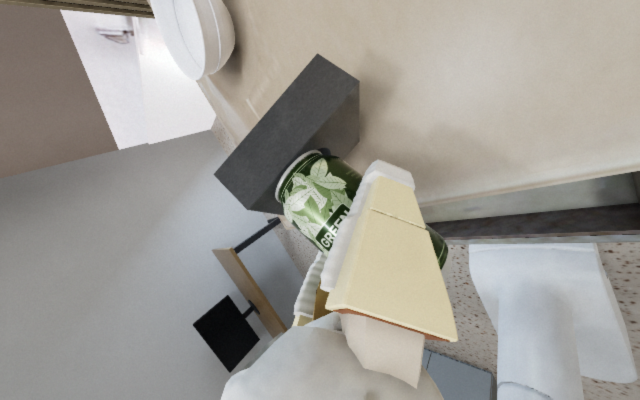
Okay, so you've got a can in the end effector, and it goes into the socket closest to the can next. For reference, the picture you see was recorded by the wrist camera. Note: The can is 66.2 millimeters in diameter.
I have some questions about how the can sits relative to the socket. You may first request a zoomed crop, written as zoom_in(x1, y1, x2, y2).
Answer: zoom_in(180, 60, 350, 230)
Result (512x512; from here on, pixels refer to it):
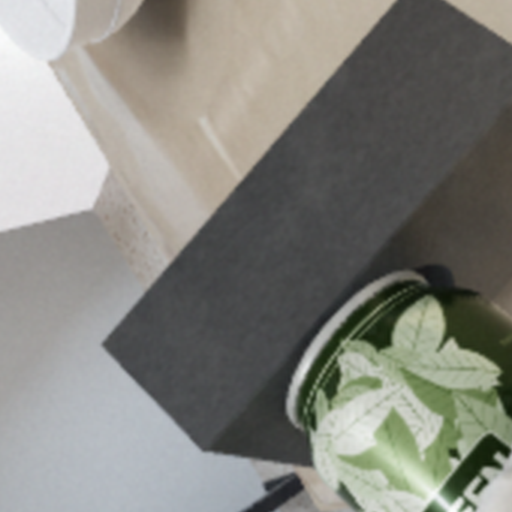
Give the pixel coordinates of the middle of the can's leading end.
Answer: [358, 351]
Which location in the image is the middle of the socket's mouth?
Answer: [380, 355]
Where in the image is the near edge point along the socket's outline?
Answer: [346, 323]
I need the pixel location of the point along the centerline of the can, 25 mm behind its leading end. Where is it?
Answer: [424, 407]
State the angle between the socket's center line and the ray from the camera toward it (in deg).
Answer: 69
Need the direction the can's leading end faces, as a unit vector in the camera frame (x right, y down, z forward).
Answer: [-0.74, -0.64, 0.23]
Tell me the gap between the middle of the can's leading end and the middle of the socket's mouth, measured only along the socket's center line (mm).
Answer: 2.7
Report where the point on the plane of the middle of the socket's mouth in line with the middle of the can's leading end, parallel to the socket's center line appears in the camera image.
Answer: [352, 345]
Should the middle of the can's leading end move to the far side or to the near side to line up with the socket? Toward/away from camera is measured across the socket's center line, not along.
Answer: far side
